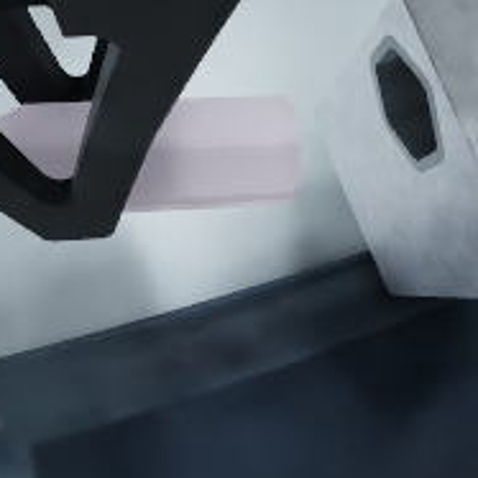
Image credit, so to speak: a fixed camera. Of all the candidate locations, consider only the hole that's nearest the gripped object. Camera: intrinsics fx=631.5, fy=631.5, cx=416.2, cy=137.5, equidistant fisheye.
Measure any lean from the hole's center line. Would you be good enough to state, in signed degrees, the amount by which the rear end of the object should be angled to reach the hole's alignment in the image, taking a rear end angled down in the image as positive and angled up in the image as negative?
+18.2°
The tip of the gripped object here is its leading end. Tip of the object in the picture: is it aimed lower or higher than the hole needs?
lower
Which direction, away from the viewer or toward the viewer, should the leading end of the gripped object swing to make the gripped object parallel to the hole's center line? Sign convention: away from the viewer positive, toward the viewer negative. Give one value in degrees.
2.4
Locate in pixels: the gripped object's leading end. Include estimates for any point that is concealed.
(292, 150)
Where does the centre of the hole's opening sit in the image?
(404, 105)
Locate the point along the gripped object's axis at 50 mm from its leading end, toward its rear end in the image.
(44, 161)
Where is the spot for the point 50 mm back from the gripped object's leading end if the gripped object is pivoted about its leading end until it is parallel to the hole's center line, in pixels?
(59, 242)
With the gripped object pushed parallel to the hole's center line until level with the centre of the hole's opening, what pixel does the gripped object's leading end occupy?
(406, 107)
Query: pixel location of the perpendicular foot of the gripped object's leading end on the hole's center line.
(291, 148)
